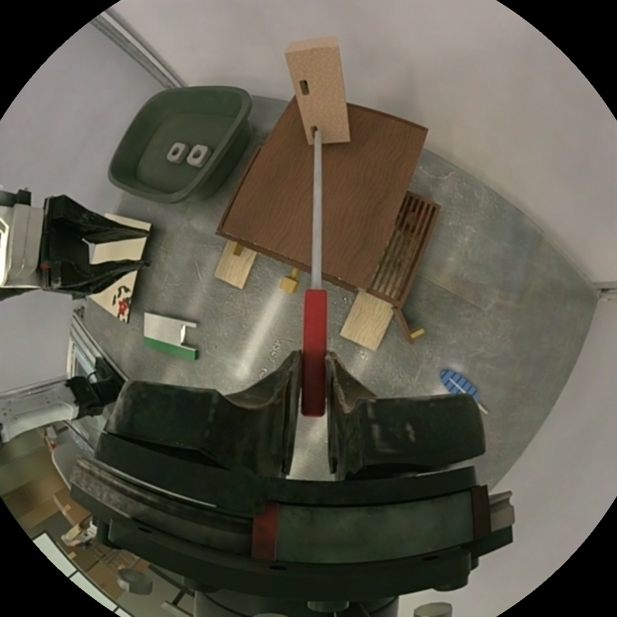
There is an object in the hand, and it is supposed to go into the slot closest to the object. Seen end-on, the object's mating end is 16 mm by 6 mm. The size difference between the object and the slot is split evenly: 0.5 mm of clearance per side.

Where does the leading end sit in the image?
(318, 136)
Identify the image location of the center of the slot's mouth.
(314, 132)
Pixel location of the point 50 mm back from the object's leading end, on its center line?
(317, 167)
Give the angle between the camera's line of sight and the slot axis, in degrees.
32°
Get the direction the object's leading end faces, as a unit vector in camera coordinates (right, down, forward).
[0.03, -0.96, 0.27]
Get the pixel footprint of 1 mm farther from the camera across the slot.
0.8
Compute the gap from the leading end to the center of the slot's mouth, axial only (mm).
12.1 mm
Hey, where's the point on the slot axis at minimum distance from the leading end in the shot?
(314, 138)
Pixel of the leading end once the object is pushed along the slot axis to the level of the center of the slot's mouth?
(318, 130)
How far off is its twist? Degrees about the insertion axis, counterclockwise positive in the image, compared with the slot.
-9
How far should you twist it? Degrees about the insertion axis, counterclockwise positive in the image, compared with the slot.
+9
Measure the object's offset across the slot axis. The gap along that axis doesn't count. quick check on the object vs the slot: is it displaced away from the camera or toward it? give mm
toward the camera, 2.4 mm
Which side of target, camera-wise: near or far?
Near.
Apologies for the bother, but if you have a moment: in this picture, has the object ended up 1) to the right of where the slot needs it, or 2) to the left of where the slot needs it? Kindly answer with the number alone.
1
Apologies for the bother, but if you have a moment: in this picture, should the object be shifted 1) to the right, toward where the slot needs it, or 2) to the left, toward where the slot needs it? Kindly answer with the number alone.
2
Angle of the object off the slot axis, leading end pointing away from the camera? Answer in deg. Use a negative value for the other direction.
-2
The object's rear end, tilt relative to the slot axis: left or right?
Right
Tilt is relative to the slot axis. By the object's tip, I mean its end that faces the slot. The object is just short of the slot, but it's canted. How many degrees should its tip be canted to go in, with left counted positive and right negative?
-2°
